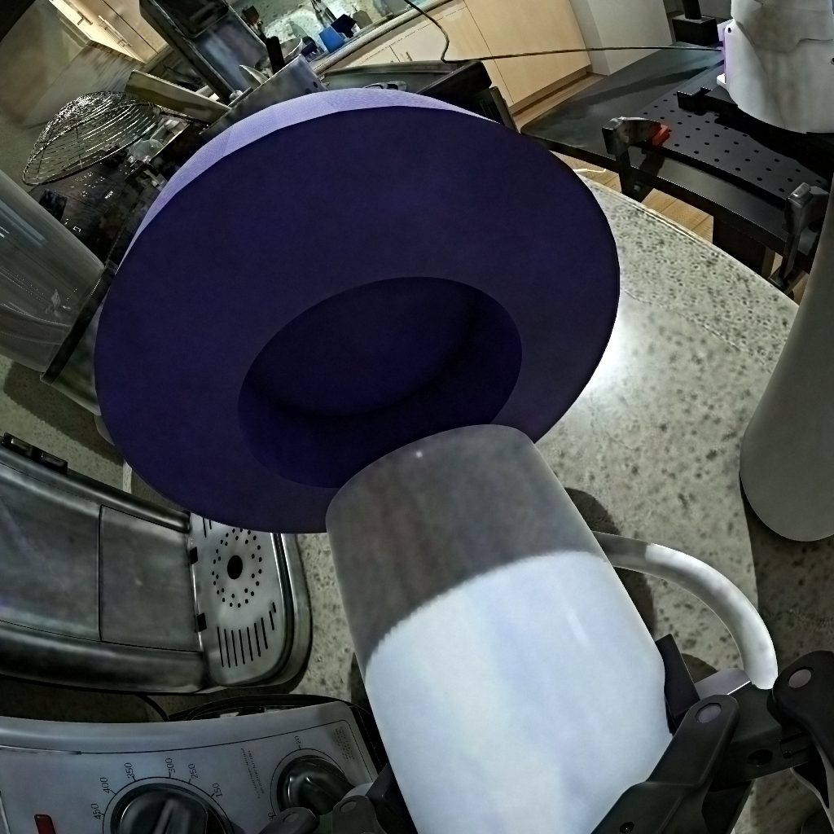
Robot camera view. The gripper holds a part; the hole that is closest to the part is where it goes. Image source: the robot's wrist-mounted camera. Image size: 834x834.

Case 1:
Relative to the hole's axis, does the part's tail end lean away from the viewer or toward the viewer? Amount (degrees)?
5° away
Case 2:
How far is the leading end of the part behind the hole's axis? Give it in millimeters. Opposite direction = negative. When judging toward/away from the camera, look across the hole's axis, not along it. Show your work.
Leading end at (429, 485), hole at (388, 406)
Gap along the axis ≈ 9.0 mm
Pushed straight in, it lands at (420, 463)
Its miss has a component of 63.2 px away from the viewer
Scale that way ≈ 1.81 px/mm
Offset = 63.2 / 1.81 = 34.9 mm
So: 34.9
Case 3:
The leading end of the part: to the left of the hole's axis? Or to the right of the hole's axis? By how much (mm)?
2.4 mm right
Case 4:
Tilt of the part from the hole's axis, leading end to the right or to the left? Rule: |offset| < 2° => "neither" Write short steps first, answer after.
Leading end at (429, 485)
50 mm back along its center line: (490, 628)
If it were straight, that would be at (489, 627)
The difference has a component of 0.9 px to the right
At about 3.48 px/mm, that's 0.9 / 3.48 = 0.3 mm
Its tail end leans asin(0.3 / 50) = 0° that way
So: neither
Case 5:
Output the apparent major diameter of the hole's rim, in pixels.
296
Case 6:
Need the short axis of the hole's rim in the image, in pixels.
194
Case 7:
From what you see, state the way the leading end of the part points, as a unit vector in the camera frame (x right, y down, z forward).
[-0.34, -0.78, 0.51]
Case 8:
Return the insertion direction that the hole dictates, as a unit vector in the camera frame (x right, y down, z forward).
[-0.33, -0.75, 0.58]
